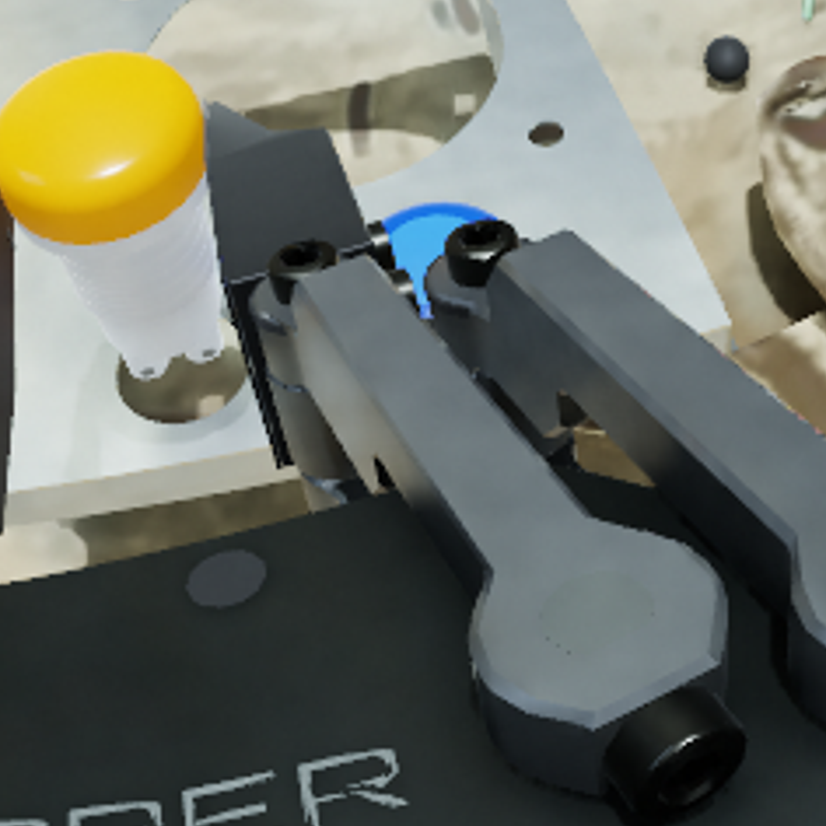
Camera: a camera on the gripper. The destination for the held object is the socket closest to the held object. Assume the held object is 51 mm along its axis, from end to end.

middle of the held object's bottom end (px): (173, 344)
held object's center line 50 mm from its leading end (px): (85, 110)
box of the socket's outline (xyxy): [115, 311, 250, 424]
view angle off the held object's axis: 37 degrees
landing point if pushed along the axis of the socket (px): (185, 373)
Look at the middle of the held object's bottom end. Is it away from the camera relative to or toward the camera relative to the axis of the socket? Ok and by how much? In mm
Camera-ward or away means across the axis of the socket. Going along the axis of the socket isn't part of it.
toward, 2 mm
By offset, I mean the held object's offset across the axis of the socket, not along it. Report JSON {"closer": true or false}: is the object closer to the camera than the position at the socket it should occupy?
{"closer": true}
